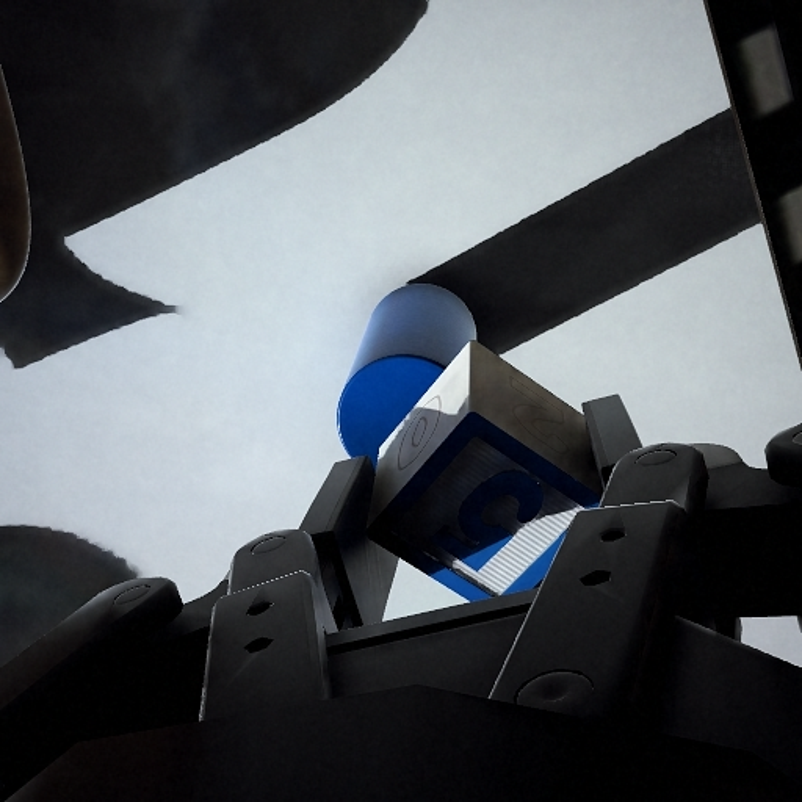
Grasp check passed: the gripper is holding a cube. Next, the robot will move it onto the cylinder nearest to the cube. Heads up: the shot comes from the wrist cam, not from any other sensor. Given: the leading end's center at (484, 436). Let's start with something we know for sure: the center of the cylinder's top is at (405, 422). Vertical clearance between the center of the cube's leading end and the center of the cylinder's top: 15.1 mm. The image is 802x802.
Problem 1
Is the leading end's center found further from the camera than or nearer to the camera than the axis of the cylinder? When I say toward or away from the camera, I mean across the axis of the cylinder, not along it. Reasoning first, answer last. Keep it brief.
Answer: Leading end at (484, 436), cylinder at (405, 422)
Gap along the axis ≈ 15.1 mm
Pushed straight on, it lands at (483, 408)
Its miss has a component of 20.0 px nearer to the camera
Scale that way ≈ 4.46 px/mm
Offset = 20.0 / 4.46 = 4.5 mm
Answer: nearer

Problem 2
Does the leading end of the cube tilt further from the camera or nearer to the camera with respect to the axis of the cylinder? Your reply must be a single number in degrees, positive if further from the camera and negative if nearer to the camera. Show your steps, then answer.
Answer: If it were straight, the cube would be seen about 23° from end-on
It's seen about 28° from end-on
Its rear end leans 28 - 23 = 5° further from the camera, so its leading end points nearer to the camera
Answer: -5

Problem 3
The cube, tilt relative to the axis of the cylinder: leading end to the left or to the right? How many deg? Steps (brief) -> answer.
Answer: Leading end at (484, 436)
20 mm back along its center line: (486, 490)
If it were straight, that would be at (486, 481)
The difference has a component of 1.2 px to the right
At about 5.79 px/mm, that's 1.2 / 5.79 = 0.2 mm
Its rear end leans asin(0.2 / 20) = 1° that way, so its leading end points to the left
Answer: 1° left

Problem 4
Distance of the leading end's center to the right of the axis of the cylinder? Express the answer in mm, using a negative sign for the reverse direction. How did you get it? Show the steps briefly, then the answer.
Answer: Leading end at (484, 436), cylinder at (405, 422)
Gap along the axis ≈ 15.1 mm
Pushed straight on, it lands at (483, 408)
Its miss has a component of 76.9 px to the right
Scale that way ≈ 4.8 px/mm
Offset = 76.9 / 4.8 = 16.0 mm
Answer: 16.0

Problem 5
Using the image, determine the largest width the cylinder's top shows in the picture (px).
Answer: 140

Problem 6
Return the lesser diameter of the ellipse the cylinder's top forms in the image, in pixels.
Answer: 130

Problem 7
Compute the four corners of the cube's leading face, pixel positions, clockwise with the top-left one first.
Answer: (473, 335), (594, 423), (495, 527), (378, 449)

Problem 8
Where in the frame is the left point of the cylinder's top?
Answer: (335, 417)

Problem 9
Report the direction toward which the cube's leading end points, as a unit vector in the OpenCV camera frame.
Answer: [0.06, -0.44, 0.90]

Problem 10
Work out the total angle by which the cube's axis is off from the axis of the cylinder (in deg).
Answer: 5
